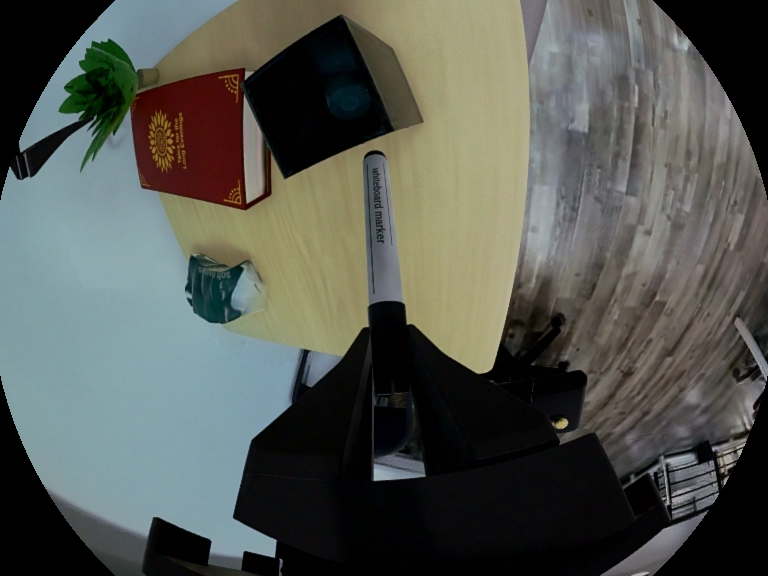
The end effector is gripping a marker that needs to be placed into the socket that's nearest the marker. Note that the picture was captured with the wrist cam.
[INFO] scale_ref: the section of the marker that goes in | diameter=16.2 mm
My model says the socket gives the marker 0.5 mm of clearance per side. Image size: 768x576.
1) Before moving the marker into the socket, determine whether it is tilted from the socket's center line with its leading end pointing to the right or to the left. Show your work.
Leading end at (374, 157)
50 mm back along its center line: (379, 214)
If it were straight, that would be at (397, 215)
The difference has a component of 16.4 px to the left
At about 1.79 px/mm, that's 16.4 / 1.79 = 9.2 mm
Its rear end leans asin(9.2 / 50) = 11° that way, so its leading end points to the right
=> right

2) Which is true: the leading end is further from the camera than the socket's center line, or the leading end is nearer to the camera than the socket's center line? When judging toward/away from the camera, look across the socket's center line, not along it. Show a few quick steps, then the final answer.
Leading end at (374, 157), socket at (350, 103)
Gap along the axis ≈ 87.2 mm
Pushed straight in, it lands at (349, 97)
Its miss has a component of 5.6 px nearer to the camera
Scale that way ≈ 0.9 px/mm
Offset = 5.6 / 0.9 = 6.2 mm
=> nearer

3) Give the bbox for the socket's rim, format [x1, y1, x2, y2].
[340, 95, 359, 110]

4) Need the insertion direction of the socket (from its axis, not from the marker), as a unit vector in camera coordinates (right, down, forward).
[-0.27, -0.91, 0.32]
